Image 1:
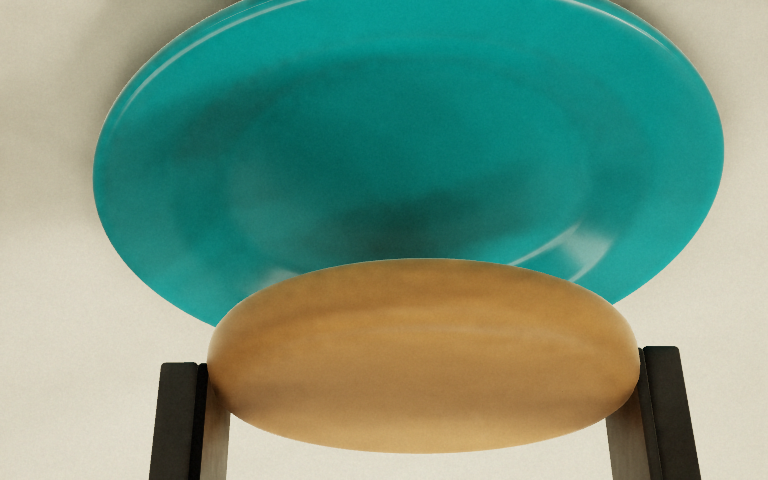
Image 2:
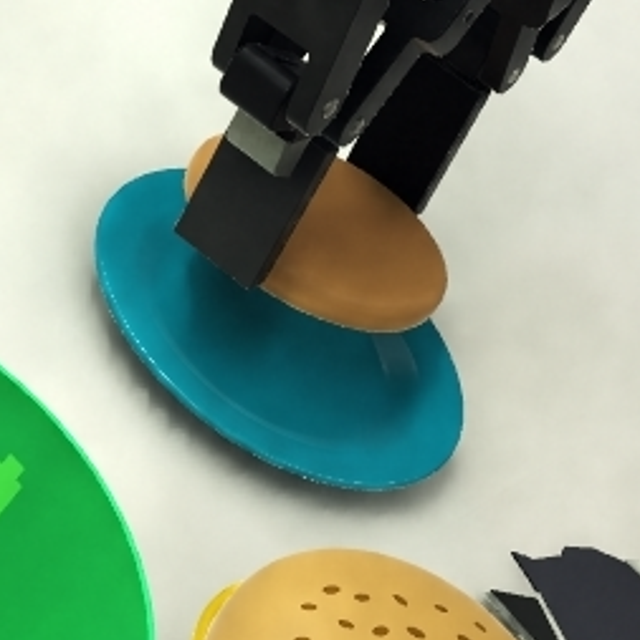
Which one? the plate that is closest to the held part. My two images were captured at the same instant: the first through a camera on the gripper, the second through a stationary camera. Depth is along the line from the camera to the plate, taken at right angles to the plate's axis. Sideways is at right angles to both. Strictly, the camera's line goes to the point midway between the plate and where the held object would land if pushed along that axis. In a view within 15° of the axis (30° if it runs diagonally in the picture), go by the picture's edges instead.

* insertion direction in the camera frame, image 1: [-0.03, -0.82, 0.57]
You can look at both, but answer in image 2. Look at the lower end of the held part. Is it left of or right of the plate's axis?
left
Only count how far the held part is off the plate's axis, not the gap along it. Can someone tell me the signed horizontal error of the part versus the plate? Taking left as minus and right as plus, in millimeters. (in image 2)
-6.4 mm
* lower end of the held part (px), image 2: [306, 244]
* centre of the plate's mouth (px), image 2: [286, 316]
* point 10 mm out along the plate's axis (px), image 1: [414, 276]
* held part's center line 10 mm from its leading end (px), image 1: [421, 405]
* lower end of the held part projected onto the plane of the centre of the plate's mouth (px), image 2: [265, 298]
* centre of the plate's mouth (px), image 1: [411, 225]
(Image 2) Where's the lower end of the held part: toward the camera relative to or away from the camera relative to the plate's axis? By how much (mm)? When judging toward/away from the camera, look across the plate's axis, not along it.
away, 0.9 mm
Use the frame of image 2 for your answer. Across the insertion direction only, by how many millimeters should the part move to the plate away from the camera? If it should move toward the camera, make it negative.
-0.9 mm
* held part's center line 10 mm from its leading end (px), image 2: [327, 211]
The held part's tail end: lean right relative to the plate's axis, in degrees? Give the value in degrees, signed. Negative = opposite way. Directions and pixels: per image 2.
-5
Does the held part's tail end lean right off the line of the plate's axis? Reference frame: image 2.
no
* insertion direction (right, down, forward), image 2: [-0.49, 0.68, 0.54]
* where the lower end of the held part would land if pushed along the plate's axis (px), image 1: [414, 247]
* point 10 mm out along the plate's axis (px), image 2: [308, 288]
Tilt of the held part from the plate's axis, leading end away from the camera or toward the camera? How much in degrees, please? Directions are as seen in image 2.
toward, 4°
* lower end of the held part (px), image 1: [420, 344]
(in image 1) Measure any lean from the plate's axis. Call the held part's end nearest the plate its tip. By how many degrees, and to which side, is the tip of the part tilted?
3° to the right
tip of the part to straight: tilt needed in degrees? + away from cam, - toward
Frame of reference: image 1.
+6°
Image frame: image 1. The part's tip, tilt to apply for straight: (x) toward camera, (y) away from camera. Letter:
y
